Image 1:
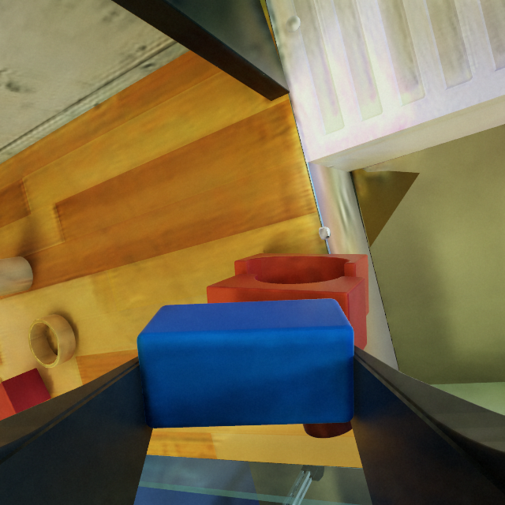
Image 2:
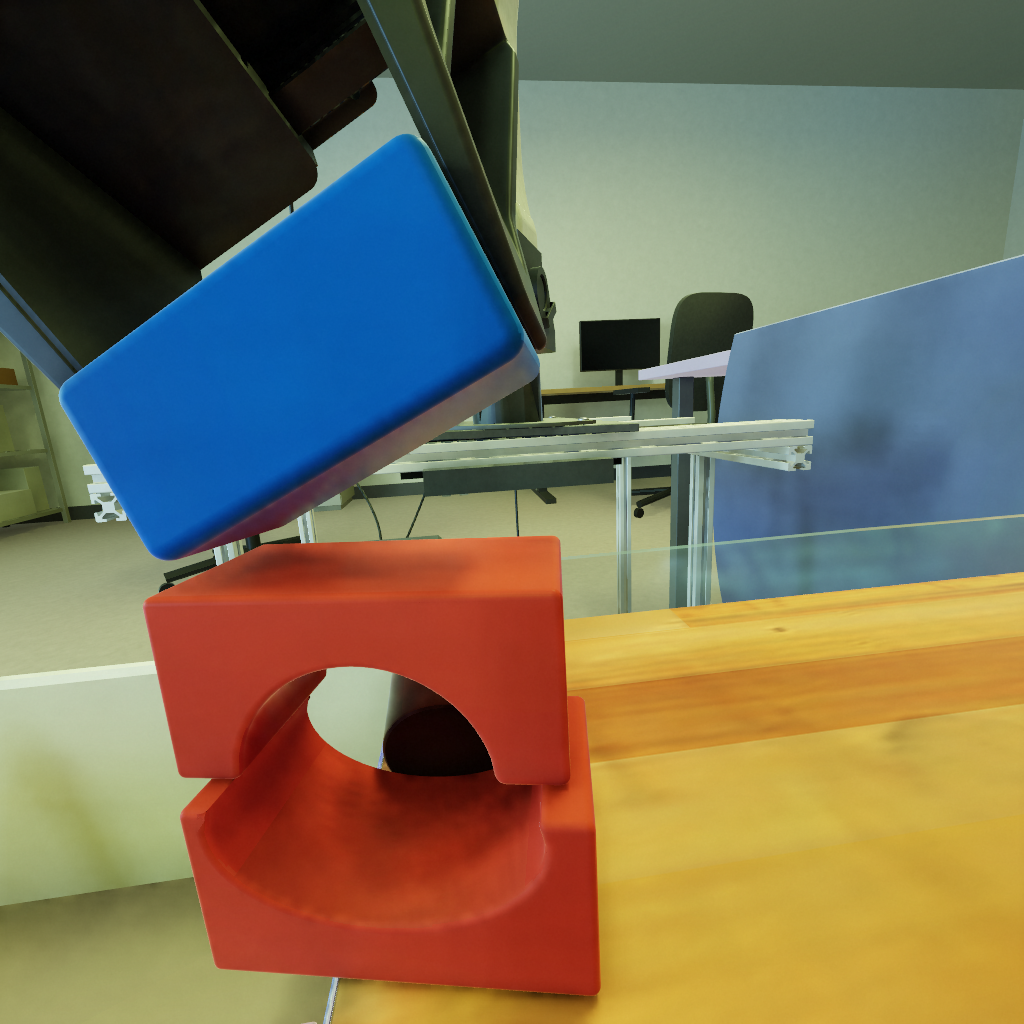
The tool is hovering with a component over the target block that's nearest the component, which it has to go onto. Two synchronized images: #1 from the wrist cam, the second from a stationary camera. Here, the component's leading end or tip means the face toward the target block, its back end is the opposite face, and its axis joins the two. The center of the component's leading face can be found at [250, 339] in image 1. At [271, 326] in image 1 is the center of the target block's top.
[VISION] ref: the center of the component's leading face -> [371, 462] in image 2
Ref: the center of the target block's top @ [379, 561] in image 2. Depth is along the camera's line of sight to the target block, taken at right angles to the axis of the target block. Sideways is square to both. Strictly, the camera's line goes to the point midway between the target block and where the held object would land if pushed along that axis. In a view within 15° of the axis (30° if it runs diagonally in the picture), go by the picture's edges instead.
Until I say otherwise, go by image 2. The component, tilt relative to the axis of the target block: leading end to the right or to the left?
right
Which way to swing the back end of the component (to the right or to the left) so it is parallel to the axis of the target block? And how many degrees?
right, 22 degrees
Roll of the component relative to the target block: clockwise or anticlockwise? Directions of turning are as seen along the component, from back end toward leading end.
clockwise
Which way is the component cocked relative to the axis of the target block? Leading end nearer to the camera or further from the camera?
nearer
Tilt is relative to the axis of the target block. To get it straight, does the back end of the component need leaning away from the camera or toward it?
Toward the camera
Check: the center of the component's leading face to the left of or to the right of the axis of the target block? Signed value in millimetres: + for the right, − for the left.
0.6
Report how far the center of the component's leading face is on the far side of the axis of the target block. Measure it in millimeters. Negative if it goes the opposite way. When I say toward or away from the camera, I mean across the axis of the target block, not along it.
-0.5
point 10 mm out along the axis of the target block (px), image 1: [260, 334]
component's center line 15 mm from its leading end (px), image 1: [248, 359]
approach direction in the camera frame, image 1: [0.46, -0.13, 0.88]
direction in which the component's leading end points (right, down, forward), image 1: [0.02, -0.18, 0.98]
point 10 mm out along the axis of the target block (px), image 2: [372, 502]
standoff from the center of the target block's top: 16.5 mm
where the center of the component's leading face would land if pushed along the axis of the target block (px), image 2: [382, 561]
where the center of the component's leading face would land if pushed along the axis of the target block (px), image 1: [269, 325]
